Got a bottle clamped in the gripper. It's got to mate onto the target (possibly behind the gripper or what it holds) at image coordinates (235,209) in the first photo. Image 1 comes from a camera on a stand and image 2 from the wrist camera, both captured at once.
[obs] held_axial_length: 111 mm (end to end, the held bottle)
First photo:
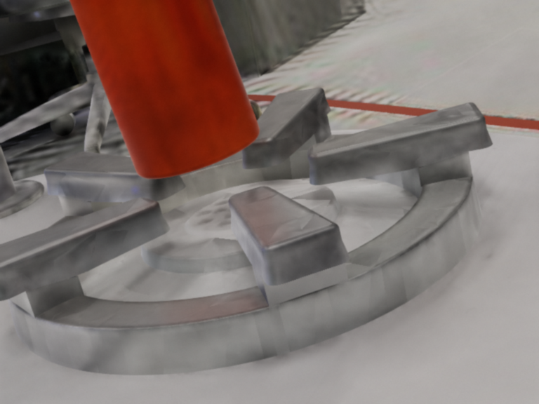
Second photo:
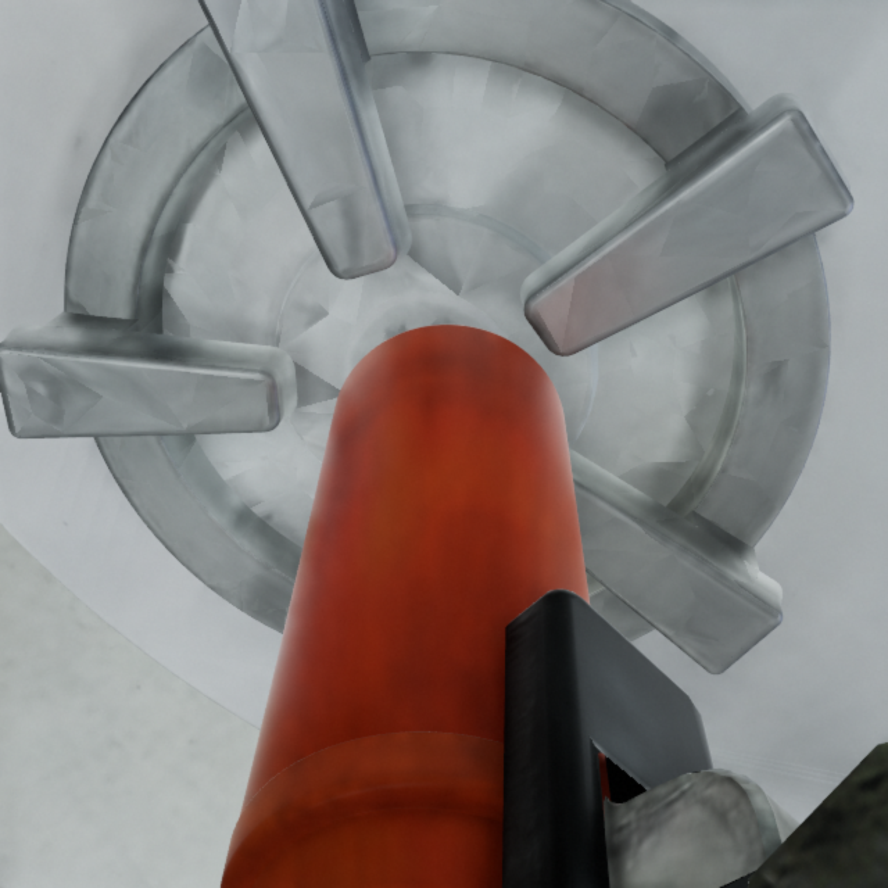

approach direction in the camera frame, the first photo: [0.22, 0.92, 0.33]
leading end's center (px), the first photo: [199, 154]
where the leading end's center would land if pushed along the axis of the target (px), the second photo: [462, 383]
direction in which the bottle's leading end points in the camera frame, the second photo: [0.04, -0.48, 0.88]
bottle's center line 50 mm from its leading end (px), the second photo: [432, 633]
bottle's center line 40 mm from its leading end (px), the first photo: [148, 14]

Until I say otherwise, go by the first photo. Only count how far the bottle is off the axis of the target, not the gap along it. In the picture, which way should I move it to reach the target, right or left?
right

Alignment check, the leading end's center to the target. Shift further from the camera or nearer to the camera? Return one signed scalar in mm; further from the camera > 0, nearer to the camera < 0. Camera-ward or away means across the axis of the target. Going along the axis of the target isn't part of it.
-1
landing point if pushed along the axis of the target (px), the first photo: [215, 213]
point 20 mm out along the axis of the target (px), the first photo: [218, 142]

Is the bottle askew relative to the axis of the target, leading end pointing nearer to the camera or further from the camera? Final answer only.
nearer

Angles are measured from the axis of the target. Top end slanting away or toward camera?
away
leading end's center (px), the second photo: [449, 428]
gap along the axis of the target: 18 mm
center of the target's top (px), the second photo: [428, 379]

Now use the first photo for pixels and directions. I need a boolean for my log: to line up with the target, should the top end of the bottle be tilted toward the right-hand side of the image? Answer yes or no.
yes
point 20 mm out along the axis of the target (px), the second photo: [409, 430]
